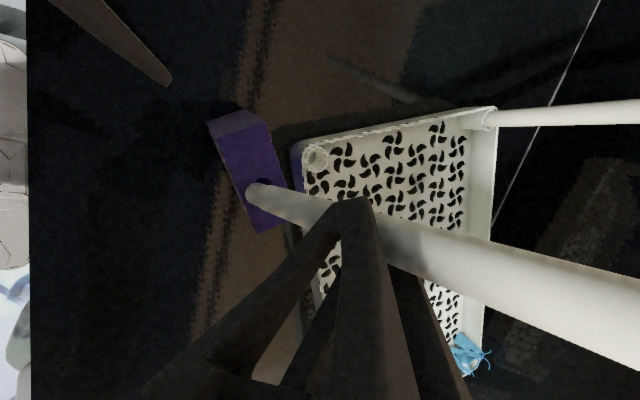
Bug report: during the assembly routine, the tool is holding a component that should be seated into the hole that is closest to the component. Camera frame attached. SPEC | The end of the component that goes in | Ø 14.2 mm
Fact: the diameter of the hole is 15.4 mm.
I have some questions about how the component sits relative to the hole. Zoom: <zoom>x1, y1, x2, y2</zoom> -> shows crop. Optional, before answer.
<zoom>210, 150, 310, 250</zoom>
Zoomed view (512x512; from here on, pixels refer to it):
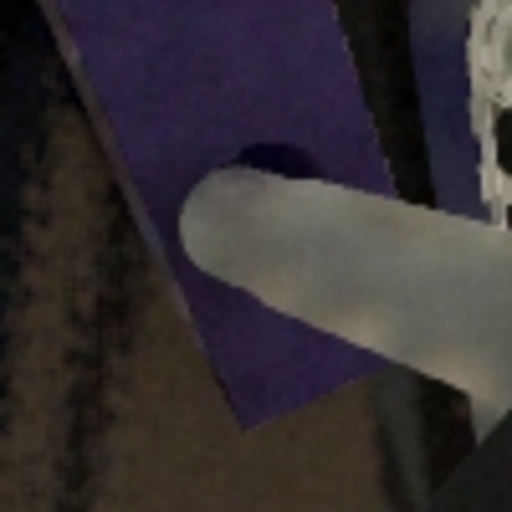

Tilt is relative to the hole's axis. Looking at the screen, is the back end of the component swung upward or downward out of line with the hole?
upward

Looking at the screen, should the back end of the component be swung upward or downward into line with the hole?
downward
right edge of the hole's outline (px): (330, 191)
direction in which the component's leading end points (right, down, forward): [-0.60, -0.16, 0.78]

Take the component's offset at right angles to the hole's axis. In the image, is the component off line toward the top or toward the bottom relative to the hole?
Toward the top

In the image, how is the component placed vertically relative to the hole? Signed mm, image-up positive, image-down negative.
+4 mm
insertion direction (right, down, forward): [-0.42, -0.38, 0.82]
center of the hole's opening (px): (268, 202)
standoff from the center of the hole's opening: 12 mm

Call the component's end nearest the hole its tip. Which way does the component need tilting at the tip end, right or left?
Right

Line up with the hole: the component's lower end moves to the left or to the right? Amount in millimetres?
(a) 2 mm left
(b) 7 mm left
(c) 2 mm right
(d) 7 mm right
d

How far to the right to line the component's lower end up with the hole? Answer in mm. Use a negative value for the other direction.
7
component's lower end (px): (230, 221)
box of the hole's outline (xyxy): [205, 142, 329, 260]
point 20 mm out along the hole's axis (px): (315, 265)
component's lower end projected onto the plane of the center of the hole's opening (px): (205, 184)
